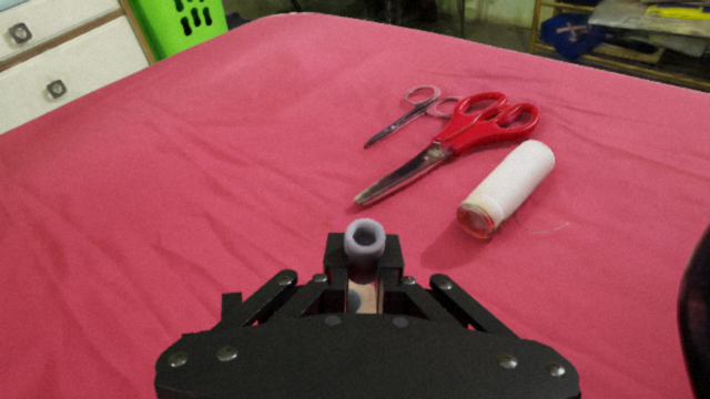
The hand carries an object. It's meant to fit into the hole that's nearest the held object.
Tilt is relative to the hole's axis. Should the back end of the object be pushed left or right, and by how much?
Left, 5°
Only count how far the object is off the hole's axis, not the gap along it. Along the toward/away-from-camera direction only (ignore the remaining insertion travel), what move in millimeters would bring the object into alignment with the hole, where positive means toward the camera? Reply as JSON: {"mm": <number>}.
{"mm": -2.1}
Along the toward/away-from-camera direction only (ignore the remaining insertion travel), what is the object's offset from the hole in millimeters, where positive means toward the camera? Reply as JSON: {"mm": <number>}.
{"mm": 2.1}
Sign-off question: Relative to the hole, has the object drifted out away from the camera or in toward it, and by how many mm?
In toward the camera, 2.1 mm
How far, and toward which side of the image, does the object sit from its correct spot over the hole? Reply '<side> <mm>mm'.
right 9.4mm
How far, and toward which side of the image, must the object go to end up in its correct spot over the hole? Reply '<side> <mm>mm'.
left 9.4mm
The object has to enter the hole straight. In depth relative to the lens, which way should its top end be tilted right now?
Away from the lens
